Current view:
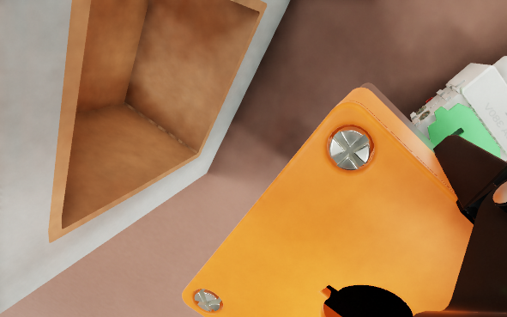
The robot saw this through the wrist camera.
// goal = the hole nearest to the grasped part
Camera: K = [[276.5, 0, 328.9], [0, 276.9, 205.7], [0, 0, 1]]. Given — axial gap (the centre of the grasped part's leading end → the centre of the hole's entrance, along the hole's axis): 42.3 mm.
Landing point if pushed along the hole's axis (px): [168, 87]
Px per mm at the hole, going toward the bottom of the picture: 3.0
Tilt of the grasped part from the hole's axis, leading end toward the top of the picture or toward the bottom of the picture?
Up
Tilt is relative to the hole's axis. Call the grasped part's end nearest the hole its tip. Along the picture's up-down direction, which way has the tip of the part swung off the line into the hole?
Upward
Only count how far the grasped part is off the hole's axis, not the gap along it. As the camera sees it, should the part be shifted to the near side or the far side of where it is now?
the far side
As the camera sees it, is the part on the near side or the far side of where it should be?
the near side
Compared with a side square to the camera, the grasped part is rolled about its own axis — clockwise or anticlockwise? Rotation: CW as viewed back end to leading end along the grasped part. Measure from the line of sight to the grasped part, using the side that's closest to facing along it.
Anticlockwise
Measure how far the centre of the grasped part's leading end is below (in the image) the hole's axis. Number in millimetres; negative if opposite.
-4
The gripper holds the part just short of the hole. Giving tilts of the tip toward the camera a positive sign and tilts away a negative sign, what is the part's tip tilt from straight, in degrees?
+2°
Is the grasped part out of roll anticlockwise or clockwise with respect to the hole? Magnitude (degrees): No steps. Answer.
1 degree clockwise
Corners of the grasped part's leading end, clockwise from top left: [342, 96], [365, 76], [266, 195], [177, 297]
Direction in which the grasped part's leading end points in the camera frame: [-0.75, -0.63, -0.19]
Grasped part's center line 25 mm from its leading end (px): [342, 219]
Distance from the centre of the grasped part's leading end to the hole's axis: 10 mm
